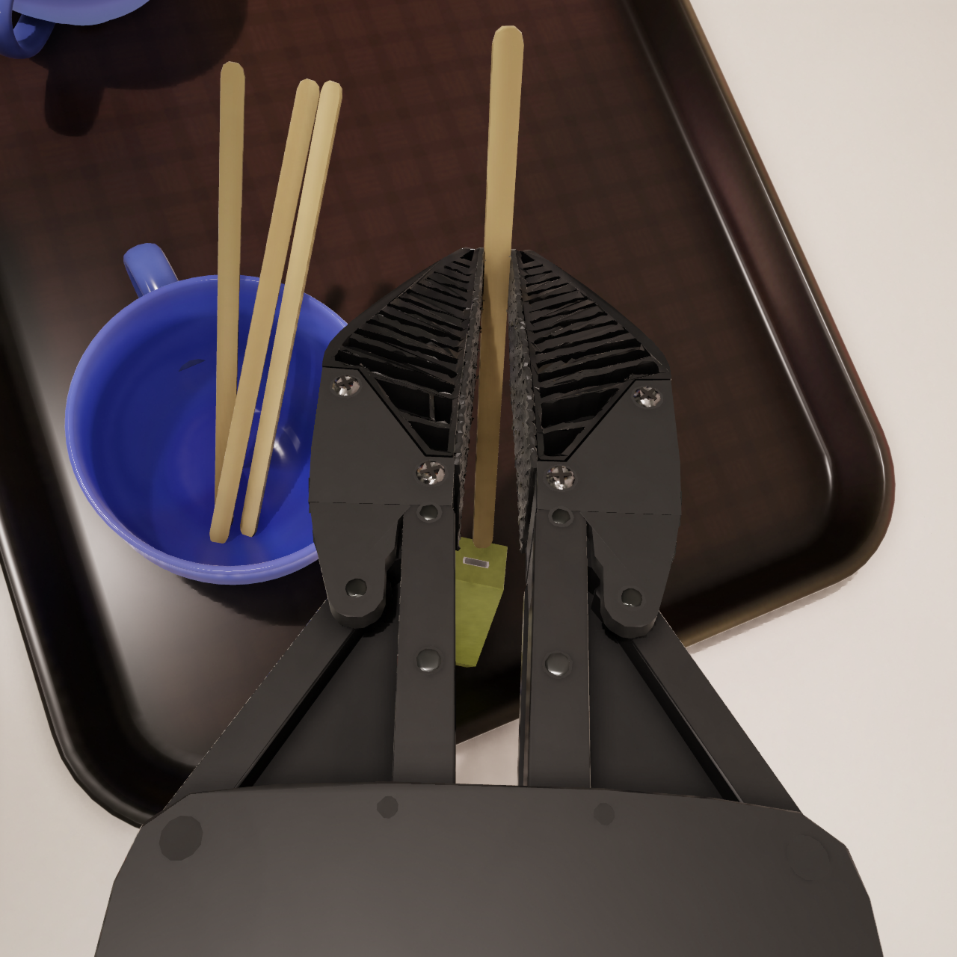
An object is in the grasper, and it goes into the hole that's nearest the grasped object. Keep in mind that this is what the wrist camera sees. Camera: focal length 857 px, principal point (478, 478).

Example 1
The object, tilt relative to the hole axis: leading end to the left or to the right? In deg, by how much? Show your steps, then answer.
Leading end at (482, 546)
50 mm back along its center line: (489, 413)
If it were straight, that would be at (522, 421)
The difference has a component of 34.0 px to the left
At about 3.95 px/mm, that's 34.0 / 3.95 = 8.6 mm
Its rear end leans asin(8.6 / 50) = 10° that way, so its leading end points to the right
So: Right, 10 degrees

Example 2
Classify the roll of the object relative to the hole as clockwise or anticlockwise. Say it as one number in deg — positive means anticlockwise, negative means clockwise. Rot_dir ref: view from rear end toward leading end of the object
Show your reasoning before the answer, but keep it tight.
Across its leading end, its midline runs from (473, 547) to (490, 545)
Matched to the hole, that would run from (473, 545) to (490, 547)
So it's rolled about 14° anticlockwise
So: 14

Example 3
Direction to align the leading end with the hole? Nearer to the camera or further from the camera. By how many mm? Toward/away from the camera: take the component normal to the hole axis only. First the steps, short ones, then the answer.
Leading end at (482, 546), hole at (475, 562)
Gap along the axis ≈ 8.1 mm
Pushed straight in, it lands at (476, 563)
Its miss has a component of 0.7 px nearer to the camera
Scale that way ≈ 2.55 px/mm
Offset = 0.7 / 2.55 = 0.3 mm
So: Further, 0.3 mm

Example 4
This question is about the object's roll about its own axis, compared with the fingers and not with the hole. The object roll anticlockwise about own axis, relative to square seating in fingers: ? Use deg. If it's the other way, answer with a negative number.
10
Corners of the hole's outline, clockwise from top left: (465, 557), (487, 562), (486, 567), (464, 563)
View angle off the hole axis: 40 degrees
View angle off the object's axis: 42 degrees
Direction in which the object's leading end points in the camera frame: [-0.03, 0.73, 0.68]
